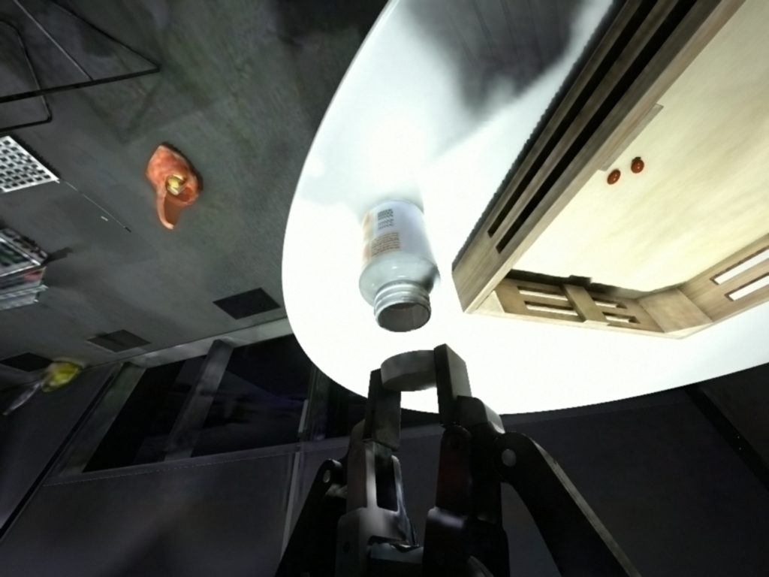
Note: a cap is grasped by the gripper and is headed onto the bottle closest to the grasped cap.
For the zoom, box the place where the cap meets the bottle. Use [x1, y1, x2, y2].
[340, 280, 480, 420]
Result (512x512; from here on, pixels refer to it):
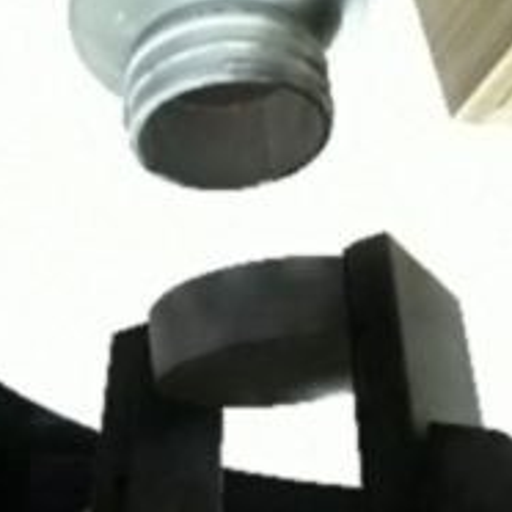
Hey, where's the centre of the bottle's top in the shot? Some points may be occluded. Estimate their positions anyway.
(230,138)
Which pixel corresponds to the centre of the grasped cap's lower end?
(276,303)
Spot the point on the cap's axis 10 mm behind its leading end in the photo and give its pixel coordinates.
(287,370)
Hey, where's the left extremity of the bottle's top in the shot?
(128,149)
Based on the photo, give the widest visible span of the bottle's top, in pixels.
206
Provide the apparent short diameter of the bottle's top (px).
115
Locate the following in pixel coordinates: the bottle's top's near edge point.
(222,75)
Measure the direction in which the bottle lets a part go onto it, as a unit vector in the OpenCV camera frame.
[-0.04, -0.75, 0.66]
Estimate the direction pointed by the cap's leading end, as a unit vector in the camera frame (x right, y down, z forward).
[-0.09, -0.81, 0.57]
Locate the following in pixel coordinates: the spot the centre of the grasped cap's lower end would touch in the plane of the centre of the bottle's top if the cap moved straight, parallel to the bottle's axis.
(258,157)
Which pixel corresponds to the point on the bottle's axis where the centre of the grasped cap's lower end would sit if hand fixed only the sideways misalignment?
(246,287)
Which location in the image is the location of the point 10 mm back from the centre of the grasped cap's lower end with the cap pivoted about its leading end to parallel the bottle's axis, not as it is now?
(284,368)
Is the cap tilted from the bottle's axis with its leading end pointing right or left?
Left
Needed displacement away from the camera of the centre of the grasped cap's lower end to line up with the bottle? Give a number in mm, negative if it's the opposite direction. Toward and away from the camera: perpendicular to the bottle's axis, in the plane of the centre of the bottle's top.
-7
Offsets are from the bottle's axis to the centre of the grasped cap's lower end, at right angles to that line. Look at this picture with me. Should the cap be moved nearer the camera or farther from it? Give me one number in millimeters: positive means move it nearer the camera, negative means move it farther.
+7 mm
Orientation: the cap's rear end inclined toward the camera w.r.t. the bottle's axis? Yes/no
No
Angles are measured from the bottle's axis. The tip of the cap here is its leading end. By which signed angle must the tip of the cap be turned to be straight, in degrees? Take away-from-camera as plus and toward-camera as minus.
+6.1°
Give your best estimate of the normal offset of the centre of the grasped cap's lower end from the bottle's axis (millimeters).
8
